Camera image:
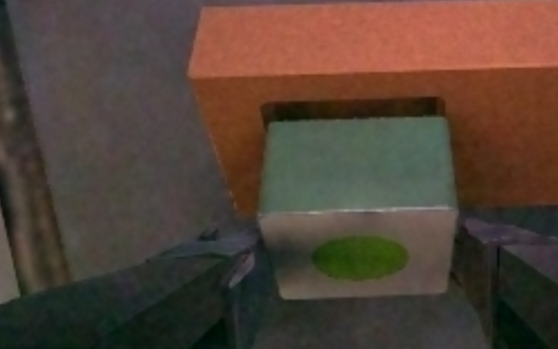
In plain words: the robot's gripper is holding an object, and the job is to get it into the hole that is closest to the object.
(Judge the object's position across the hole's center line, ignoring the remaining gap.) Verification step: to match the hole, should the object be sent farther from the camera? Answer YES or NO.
NO

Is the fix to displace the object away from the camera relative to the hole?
No

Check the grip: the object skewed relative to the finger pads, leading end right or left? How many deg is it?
1 deg left

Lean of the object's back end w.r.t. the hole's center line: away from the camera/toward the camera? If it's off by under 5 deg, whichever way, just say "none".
none

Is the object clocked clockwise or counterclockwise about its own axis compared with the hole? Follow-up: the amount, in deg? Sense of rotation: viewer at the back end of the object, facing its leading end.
0 deg

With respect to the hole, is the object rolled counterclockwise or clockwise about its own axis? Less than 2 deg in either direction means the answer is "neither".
neither

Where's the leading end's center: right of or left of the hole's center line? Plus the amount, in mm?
0.9 mm right

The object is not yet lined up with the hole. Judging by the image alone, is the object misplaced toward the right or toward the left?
Toward the right

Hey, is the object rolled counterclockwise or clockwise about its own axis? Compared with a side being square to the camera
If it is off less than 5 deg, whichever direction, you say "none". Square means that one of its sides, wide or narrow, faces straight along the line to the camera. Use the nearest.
none
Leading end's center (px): (360, 168)
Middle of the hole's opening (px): (356, 152)
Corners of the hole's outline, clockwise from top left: (258, 102), (446, 96), (438, 193), (282, 199)

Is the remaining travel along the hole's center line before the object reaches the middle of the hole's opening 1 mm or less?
No
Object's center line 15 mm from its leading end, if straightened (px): (361, 230)
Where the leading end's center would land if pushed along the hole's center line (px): (360, 156)
